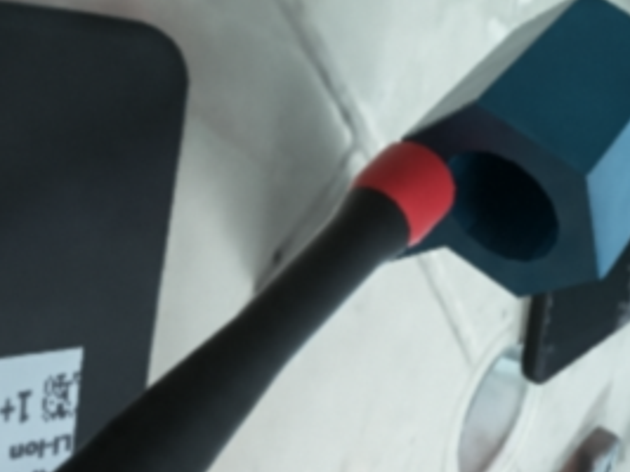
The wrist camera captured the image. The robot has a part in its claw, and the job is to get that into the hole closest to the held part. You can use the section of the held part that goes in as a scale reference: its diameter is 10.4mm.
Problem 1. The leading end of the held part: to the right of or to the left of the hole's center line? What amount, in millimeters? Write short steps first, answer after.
Leading end at (417, 177), hole at (499, 207)
Gap along the axis ≈ 2.1 mm
Pushed straight in, it lands at (426, 168)
Its miss has a component of 80.5 px to the left
Scale that way ≈ 8.53 px/mm
Offset = 80.5 / 8.53 = 9.4 mm
So: 9.4 mm left
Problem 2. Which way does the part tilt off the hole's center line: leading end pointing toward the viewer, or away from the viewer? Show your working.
If it were straight, the part would be seen about 51° from end-on
It's seen about 39° from end-on
Its rear end leans 51 - 39 = 12° toward the viewer, so its leading end points away from the viewer
So: away
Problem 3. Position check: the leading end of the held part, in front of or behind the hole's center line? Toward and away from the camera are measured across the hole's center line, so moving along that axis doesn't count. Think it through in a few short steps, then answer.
Leading end at (417, 177), hole at (499, 207)
Gap along the axis ≈ 2.1 mm
Pushed straight in, it lands at (426, 168)
Its miss has a component of 19.9 px away from the viewer
Scale that way ≈ 5.38 px/mm
Offset = 19.9 / 5.38 = 3.7 mm
So: behind
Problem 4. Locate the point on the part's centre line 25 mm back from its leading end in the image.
(308, 291)
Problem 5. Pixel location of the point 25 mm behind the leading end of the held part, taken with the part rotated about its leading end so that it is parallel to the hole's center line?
(289, 310)
